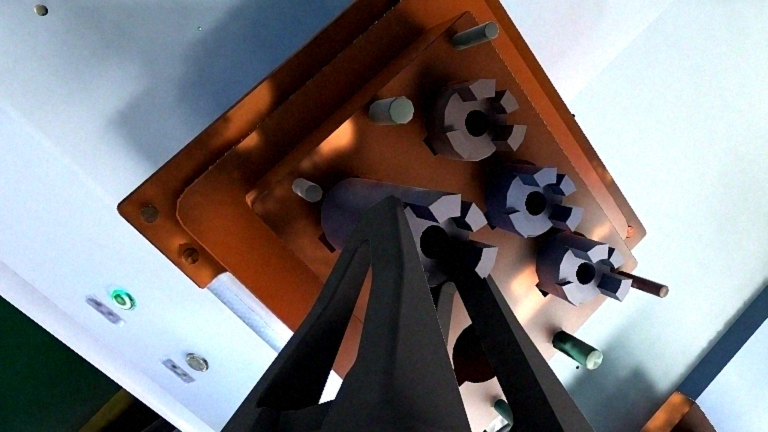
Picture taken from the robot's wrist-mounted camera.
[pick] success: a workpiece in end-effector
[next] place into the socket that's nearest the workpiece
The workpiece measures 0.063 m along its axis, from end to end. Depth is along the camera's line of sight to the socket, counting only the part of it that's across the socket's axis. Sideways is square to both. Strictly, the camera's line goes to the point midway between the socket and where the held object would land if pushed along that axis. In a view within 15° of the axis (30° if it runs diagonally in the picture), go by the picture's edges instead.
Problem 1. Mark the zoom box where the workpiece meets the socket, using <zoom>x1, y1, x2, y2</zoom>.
<zoom>230, 60, 490, 320</zoom>
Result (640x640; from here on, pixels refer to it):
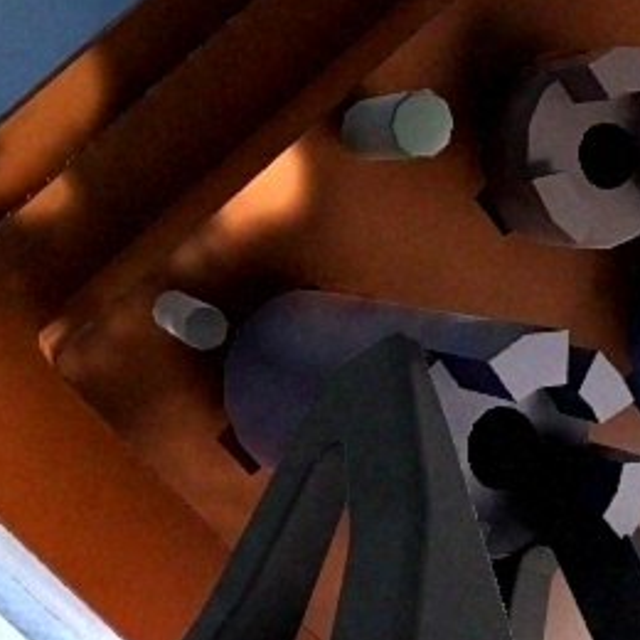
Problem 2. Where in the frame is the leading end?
x=306, y=383
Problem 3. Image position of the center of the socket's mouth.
x=311, y=384
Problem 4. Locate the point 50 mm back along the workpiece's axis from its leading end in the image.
x=492, y=441
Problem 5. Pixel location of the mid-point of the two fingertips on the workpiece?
x=459, y=404
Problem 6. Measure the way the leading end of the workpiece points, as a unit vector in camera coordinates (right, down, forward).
[-0.49, -0.14, 0.86]
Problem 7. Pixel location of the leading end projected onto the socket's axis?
x=321, y=390
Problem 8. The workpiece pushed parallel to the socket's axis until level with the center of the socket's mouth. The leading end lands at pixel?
x=297, y=378
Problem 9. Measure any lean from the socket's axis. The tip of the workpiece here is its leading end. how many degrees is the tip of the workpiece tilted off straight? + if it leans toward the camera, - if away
+9°
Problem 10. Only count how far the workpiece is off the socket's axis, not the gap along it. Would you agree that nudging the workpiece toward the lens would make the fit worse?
Yes
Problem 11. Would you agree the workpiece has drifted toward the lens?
Yes
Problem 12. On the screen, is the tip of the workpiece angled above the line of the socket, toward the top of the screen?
No
